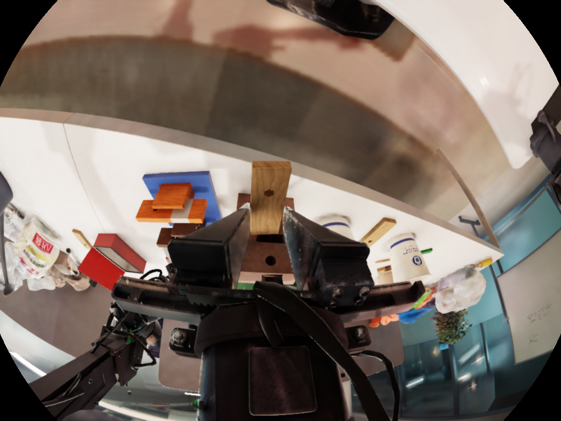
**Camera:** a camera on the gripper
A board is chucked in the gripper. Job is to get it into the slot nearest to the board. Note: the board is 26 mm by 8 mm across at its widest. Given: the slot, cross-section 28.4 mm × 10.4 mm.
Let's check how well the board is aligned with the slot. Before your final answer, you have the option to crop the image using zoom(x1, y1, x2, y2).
zoom(200, 140, 320, 260)
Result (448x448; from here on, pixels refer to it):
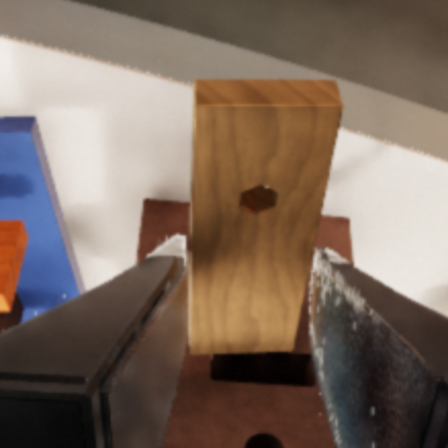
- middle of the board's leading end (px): [240, 340]
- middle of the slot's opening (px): [263, 367]
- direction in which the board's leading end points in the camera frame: [-0.12, 0.62, 0.78]
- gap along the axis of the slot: 14 mm
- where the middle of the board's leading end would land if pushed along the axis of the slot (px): [234, 368]
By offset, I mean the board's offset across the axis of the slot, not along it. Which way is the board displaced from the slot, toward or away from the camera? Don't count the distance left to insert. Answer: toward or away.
toward
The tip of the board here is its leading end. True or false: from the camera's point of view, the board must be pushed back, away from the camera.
True
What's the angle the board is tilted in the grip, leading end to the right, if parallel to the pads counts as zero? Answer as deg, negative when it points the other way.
0
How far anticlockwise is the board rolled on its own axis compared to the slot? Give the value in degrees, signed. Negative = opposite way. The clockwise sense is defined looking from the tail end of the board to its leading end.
5
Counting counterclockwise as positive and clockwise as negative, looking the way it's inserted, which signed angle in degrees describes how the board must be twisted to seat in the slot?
-5°
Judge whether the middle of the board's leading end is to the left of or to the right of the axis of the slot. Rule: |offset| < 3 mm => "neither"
left
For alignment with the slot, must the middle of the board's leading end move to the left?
no
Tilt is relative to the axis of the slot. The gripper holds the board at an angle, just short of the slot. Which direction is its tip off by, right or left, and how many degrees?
Right, 4 degrees
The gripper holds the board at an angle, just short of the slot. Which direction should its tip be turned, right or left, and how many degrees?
Left, 4 degrees
